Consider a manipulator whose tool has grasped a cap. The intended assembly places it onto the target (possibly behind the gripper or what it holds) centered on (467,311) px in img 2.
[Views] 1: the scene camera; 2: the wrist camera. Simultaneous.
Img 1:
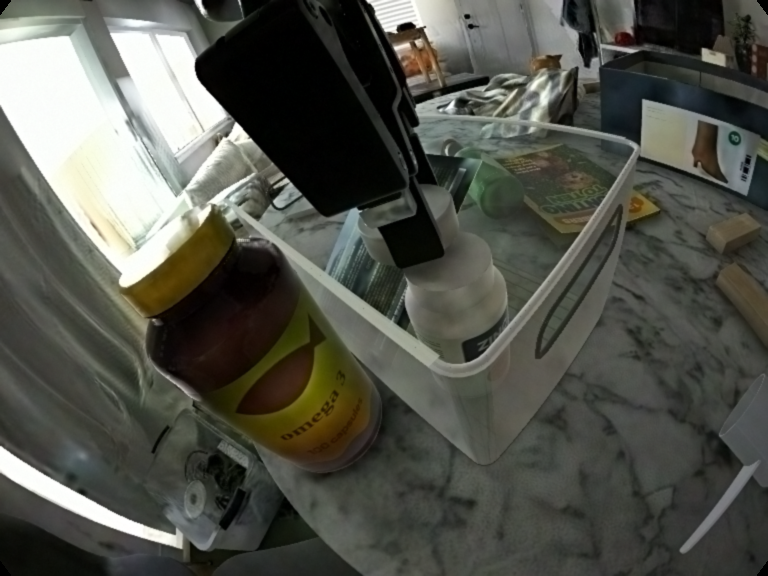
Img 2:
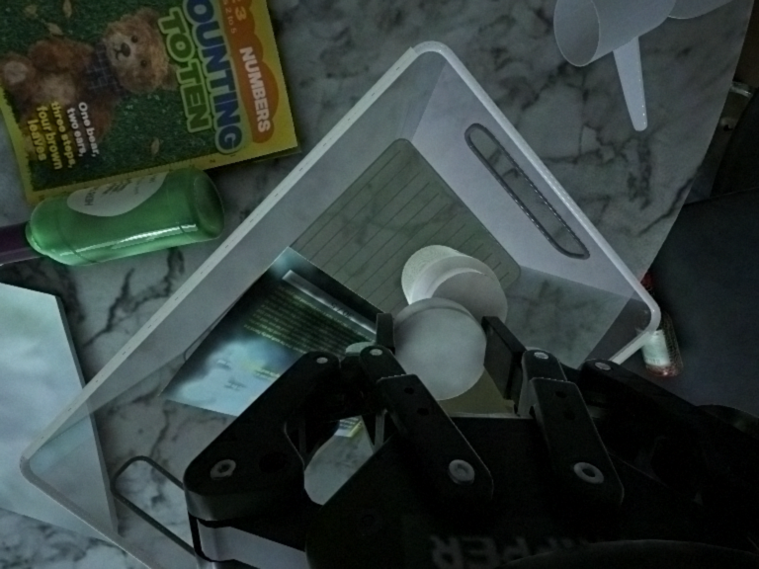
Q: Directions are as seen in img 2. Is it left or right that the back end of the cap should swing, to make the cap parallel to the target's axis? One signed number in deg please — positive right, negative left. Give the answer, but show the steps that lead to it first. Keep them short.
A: Leading end at [432, 342]
10 mm back along its center line: [436, 350]
If it were straight, that would be at [436, 350]
The difference has a component of 0.3 px left
At about 2.09 px/mm, that's 0.3 / 2.09 = 0.1 mm
Its back end leans asin(0.1 / 10) = 1° that way, so its leading end points right
Final answer: 1

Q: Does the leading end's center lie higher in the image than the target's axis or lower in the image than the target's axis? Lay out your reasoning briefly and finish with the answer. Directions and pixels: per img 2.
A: Leading end at [432, 342], target at [467, 311]
Gap along the axis ≈ 4.3 mm
Pushed straight on, it lands at [431, 339]
Its miss has a component of 27.7 px down in the image
Scale that way ≈ 1.87 px/mm
Offset = 27.7 / 1.87 = 14.8 mm
Final answer: Lower

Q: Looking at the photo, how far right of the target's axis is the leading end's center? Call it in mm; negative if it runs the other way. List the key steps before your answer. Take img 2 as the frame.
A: Leading end at [432, 342], target at [467, 311]
Gap along the axis ≈ 4.3 mm
Pushed straight on, it lands at [431, 339]
Its miss has a component of 35.3 px left
Scale that way ≈ 1.94 px/mm
Offset = 35.3 / 1.94 = 18.2 mm
Final answer: -18.2

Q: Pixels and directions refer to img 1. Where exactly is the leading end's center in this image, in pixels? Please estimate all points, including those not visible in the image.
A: [412, 234]

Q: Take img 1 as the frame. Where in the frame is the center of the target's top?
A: [446, 258]

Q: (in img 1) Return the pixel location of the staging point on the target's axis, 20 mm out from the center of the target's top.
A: [437, 221]

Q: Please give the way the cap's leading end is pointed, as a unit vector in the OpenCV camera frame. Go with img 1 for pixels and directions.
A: [0.33, 0.70, 0.64]

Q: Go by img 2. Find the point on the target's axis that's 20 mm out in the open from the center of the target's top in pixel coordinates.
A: [480, 323]

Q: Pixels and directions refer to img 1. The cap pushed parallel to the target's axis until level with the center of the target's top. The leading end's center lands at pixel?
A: [414, 240]

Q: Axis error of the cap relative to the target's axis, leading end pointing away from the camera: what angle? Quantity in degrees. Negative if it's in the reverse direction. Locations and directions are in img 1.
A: -1
